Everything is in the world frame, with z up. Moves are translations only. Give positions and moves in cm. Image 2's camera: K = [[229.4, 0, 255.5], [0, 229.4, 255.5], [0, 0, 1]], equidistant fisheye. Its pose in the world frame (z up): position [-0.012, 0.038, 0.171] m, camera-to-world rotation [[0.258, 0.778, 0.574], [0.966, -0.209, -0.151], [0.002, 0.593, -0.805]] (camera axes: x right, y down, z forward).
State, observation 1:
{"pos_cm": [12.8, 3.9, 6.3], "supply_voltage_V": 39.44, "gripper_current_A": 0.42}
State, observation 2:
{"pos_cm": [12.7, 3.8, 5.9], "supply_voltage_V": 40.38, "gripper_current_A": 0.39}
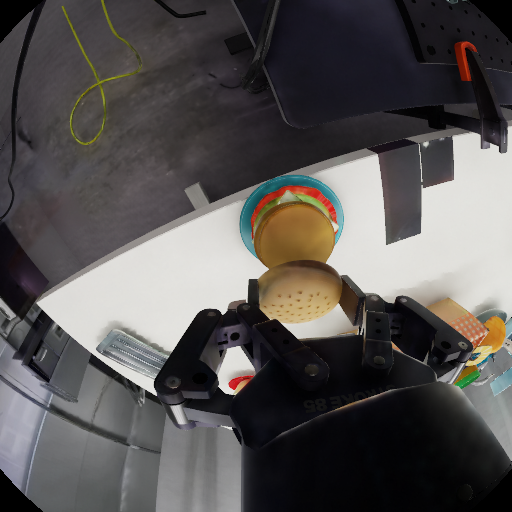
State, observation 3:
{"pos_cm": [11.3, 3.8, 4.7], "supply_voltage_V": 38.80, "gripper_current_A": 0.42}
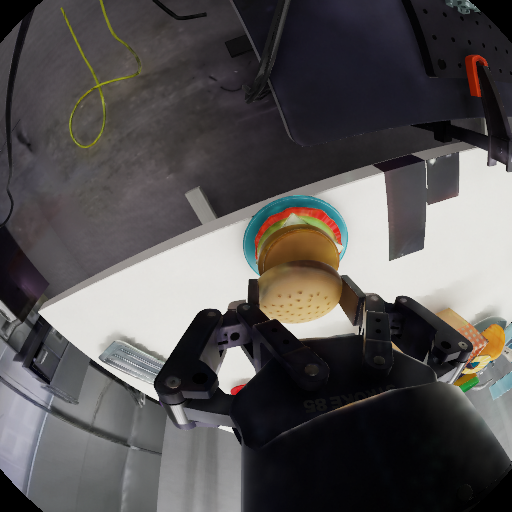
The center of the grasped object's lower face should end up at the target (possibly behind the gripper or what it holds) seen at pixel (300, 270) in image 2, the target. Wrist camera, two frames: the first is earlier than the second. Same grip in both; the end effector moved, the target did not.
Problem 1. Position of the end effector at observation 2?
[12.7, 3.8, 5.9]
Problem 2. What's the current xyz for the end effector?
[11.3, 3.8, 4.7]
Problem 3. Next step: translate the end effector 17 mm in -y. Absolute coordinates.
[11.3, 2.1, 4.7]
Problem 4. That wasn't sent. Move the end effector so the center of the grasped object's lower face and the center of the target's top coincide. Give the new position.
[10.6, 4.3, 3.5]
